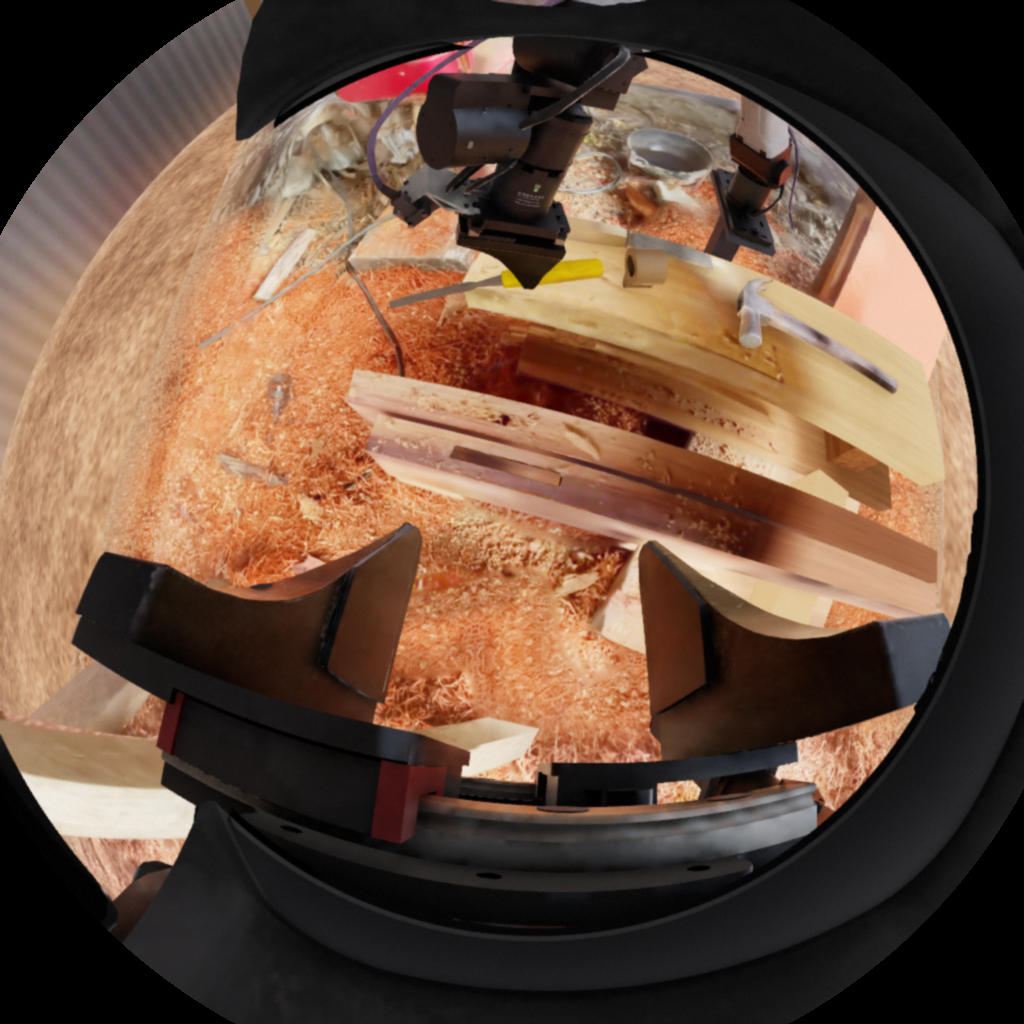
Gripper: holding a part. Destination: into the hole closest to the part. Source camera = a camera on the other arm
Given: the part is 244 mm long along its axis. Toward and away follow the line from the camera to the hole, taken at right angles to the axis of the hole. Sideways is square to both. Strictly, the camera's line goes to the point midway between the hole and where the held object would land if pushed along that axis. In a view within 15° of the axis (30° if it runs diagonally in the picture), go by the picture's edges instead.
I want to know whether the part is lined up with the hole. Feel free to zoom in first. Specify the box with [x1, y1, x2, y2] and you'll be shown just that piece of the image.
[530, 190, 680, 340]
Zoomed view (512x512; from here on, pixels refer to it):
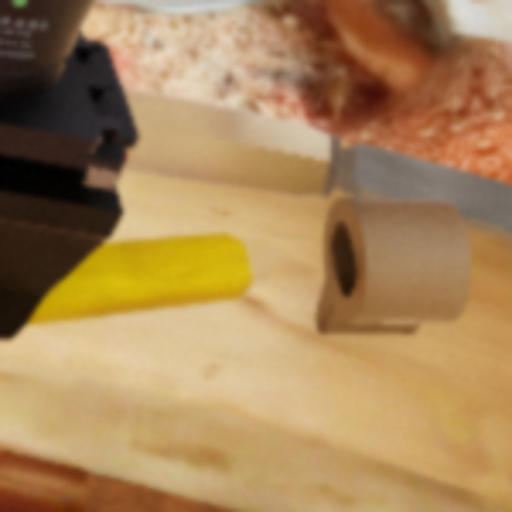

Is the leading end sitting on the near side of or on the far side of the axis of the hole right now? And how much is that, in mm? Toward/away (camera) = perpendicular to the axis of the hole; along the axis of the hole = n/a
Unclear from this view: somewhere between 6.0 mm to the near side and 9.0 mm to the far side. I'd look again from closer, or from another side.

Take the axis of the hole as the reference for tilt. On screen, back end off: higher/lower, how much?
Lower, 3°

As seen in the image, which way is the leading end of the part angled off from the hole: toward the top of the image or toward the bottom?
top

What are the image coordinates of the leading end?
(248,265)

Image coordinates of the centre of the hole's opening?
(343,259)

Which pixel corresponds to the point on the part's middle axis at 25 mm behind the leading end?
(173,271)

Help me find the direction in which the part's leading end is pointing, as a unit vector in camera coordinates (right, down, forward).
[0.99, -0.14, -0.10]

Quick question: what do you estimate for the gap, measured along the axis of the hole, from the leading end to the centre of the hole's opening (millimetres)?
32.5

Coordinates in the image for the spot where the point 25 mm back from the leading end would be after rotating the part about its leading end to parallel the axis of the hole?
(173,267)

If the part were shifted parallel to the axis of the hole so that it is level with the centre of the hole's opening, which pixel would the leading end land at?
(342,264)
